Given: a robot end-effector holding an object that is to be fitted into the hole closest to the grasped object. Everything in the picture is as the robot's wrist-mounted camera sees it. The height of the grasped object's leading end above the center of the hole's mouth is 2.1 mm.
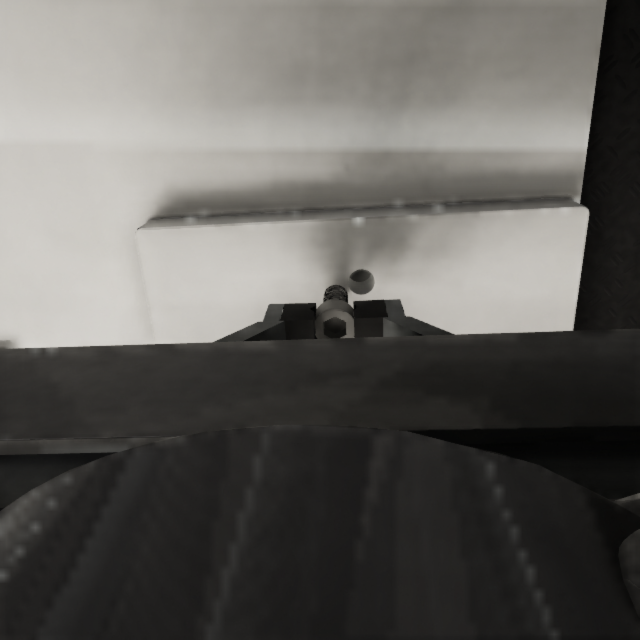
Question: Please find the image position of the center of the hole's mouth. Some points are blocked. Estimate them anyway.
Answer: [361, 282]

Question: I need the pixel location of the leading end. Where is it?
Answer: [335, 295]

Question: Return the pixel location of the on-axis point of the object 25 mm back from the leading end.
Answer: [335, 324]

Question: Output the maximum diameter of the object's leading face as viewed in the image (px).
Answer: 24 px

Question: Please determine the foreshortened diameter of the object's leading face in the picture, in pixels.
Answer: 22 px

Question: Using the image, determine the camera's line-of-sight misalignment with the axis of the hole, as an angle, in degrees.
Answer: 19°

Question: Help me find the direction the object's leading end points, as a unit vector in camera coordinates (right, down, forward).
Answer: [0.04, -0.39, 0.92]

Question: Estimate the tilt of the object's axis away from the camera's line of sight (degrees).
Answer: 20°

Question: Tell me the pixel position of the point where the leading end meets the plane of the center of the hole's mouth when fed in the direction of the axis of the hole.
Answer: [335, 293]

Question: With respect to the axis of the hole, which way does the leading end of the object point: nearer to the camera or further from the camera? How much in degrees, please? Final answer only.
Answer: 0°

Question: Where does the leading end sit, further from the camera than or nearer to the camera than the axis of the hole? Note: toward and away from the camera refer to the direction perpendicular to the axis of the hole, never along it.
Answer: further

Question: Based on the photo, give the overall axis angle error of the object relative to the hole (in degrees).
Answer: 1°
